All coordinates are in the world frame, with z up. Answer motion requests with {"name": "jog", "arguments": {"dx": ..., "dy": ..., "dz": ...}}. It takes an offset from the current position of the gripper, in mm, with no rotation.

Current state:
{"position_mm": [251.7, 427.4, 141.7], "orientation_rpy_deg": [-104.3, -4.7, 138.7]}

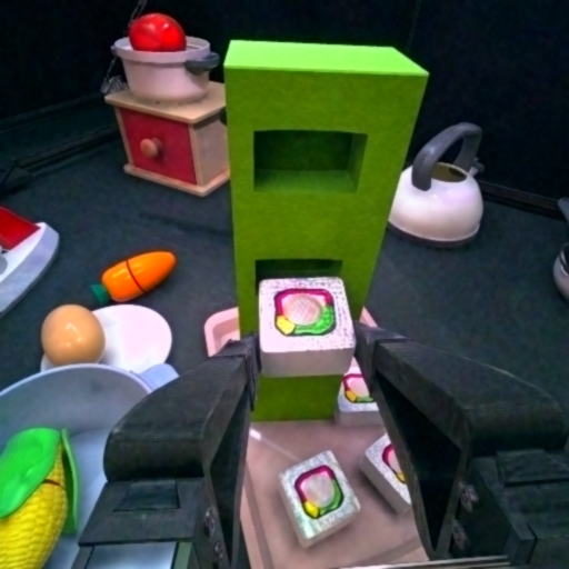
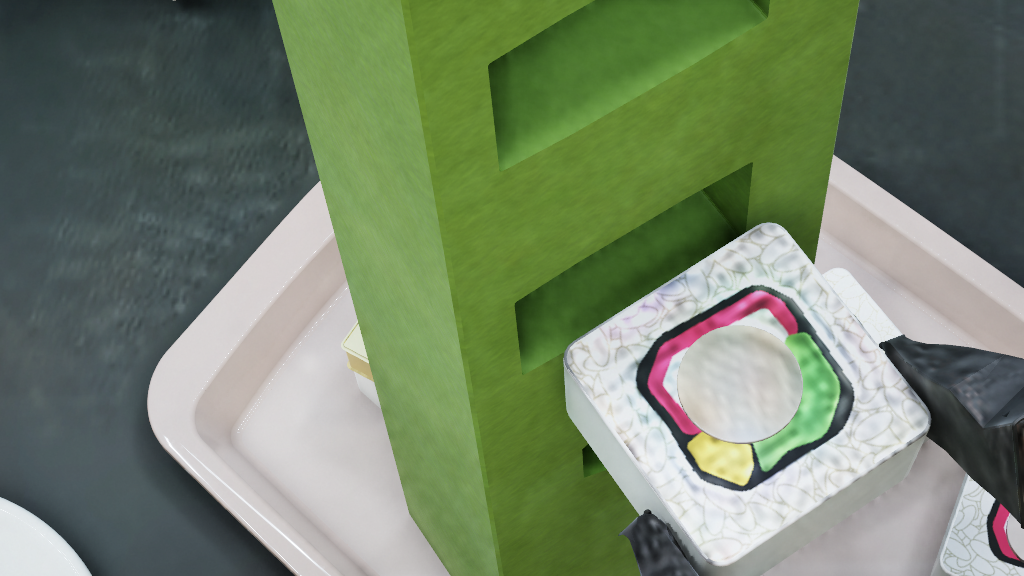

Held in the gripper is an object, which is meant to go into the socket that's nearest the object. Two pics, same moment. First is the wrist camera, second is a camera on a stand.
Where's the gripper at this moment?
[251.7, 427.4, 141.7]
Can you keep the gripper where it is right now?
{"name": "jog", "arguments": {"dx": 0.0, "dy": 0.0, "dz": 0.0}}
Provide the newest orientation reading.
[-104.3, -4.7, 138.7]
